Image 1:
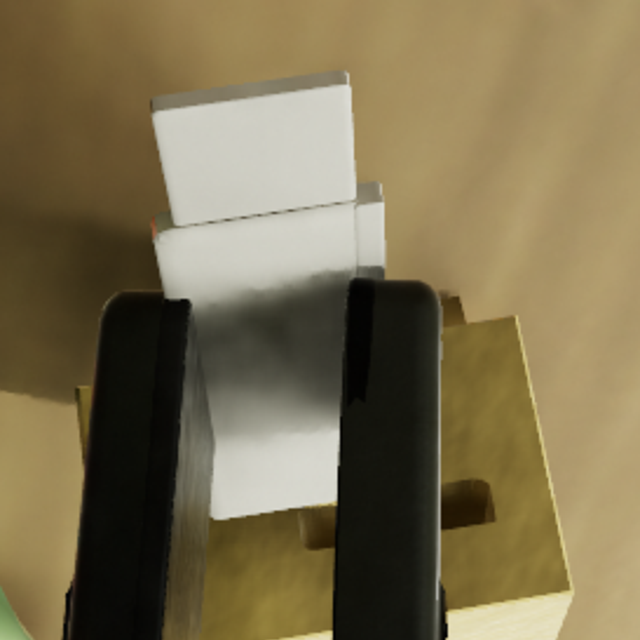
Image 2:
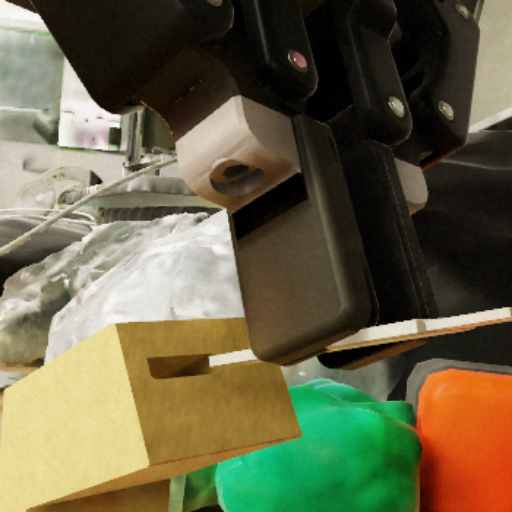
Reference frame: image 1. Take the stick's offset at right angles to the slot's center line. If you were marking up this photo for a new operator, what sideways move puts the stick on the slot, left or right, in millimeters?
Right, 8.4 mm
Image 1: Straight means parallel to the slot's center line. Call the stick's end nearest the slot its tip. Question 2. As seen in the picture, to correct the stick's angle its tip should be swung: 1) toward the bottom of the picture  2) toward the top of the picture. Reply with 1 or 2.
2
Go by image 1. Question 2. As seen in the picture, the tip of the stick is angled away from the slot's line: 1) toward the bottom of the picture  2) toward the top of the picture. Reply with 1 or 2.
1
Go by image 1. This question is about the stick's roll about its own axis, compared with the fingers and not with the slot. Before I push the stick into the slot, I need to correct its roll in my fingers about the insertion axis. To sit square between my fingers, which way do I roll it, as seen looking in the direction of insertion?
Clockwise
